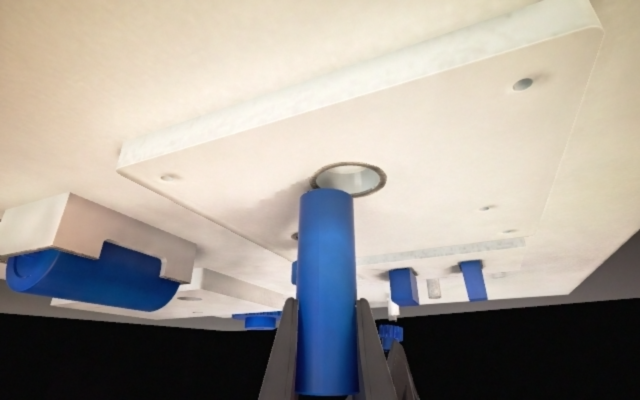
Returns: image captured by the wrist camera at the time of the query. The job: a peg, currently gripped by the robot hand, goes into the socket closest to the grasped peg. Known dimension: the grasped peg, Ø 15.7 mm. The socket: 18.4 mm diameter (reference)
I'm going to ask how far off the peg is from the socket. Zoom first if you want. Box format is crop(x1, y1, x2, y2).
crop(120, 40, 480, 400)
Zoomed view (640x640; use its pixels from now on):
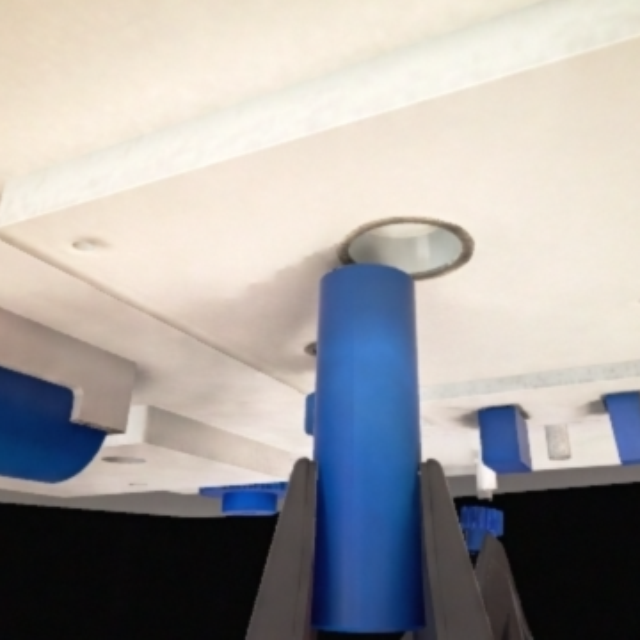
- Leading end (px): [366, 283]
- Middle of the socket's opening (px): [404, 252]
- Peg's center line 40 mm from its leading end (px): [367, 550]
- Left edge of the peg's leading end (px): [319, 283]
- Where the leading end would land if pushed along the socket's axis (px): [366, 257]
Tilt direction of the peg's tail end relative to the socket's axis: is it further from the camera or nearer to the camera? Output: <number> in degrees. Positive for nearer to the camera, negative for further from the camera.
-1
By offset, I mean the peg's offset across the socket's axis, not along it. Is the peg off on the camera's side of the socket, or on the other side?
the other side
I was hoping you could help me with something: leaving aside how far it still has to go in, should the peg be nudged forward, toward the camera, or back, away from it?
forward
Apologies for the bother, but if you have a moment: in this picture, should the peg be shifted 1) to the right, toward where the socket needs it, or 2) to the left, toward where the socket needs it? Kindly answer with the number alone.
1
